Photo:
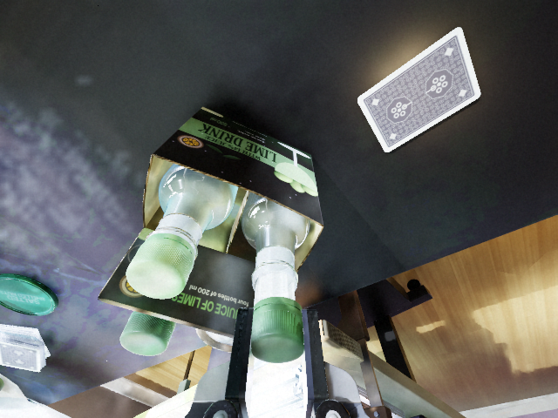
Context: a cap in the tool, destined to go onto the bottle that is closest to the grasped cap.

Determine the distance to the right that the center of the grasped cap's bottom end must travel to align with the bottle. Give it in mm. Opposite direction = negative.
-1.6
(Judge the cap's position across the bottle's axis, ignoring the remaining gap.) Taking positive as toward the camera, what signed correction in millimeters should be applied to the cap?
+1.8 mm
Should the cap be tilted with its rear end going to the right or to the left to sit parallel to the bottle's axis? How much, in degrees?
0°
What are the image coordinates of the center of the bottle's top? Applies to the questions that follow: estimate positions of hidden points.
[274, 307]
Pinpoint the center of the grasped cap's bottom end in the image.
[277, 312]
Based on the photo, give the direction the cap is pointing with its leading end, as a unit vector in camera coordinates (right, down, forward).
[0.00, -0.56, 0.83]
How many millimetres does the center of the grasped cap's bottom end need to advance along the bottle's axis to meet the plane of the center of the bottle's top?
1.2 mm
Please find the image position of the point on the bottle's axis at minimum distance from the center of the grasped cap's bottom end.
[274, 310]
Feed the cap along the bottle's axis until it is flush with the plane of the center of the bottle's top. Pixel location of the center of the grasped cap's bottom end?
[277, 310]
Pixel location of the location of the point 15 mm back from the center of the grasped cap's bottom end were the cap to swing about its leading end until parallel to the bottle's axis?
[277, 342]
